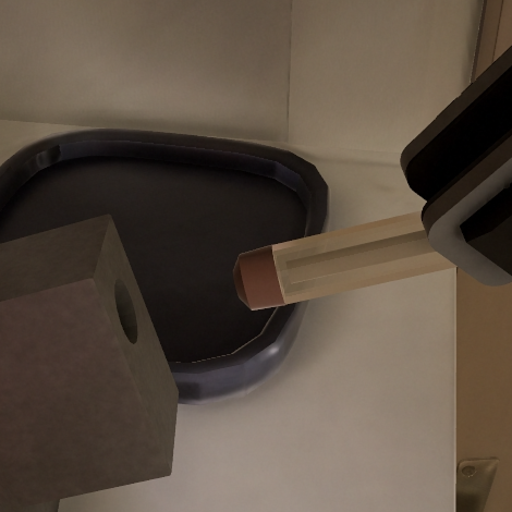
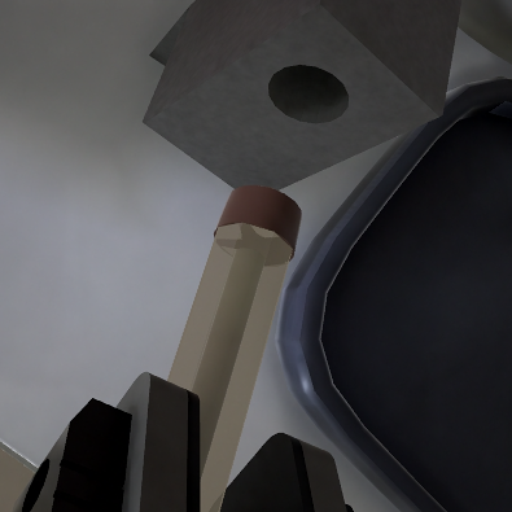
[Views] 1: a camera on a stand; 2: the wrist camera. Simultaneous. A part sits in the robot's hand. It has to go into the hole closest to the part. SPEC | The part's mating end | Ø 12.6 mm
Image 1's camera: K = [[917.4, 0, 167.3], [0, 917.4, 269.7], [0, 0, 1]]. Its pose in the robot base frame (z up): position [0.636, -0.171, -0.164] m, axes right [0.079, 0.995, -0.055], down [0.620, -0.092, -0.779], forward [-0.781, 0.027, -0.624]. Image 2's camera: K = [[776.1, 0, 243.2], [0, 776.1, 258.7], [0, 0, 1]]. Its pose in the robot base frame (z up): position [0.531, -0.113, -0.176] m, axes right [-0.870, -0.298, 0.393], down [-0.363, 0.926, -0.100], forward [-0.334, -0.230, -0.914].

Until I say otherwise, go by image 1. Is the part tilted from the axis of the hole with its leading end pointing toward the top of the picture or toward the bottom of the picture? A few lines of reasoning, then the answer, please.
Leading end at (236, 284)
30 mm back along its center line: (381, 251)
If it were straight, that would be at (380, 247)
The difference has a component of 3.9 px toward the bottom of the picture
At about 4.97 px/mm, that's 3.9 / 4.97 = 0.8 mm
Its rear end leans asin(0.8 / 30) = 2° that way, so its leading end points toward the top of the picture
=> up
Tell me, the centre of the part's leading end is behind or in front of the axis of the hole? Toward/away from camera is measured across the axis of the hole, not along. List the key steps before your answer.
Image 1: leading end at (236, 284), hole at (126, 311)
Image 2: leading end at (268, 197), hole at (308, 95)
Let g be the gap along the axis, d the offset away from image 1's camera, and s the offset downward in image 1
s ≈ 0.2 mm
In image 1 it looks 23.4 mm out along the axis: 0.97 g + 0.25 d = 23.4
In image 2 it looks -1.7 mm across the axis (right is positive): 0.47 d - 0.88 s = -1.7
Solving: g = 25.0 mm, d = -3.2 mm
=> in front
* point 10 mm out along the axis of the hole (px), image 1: (170, 300)
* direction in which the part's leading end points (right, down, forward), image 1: [-0.96, 0.22, 0.17]
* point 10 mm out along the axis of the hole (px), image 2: (295, 138)
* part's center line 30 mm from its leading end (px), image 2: (215, 371)
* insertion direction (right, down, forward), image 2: [0.25, -0.84, 0.49]
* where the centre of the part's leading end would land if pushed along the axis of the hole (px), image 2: (301, 82)
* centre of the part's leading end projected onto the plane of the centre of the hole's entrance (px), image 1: (122, 312)
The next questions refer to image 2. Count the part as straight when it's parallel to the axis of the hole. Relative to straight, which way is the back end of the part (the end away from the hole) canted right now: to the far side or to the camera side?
Far side
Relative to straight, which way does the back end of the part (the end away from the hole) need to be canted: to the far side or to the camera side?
Camera side
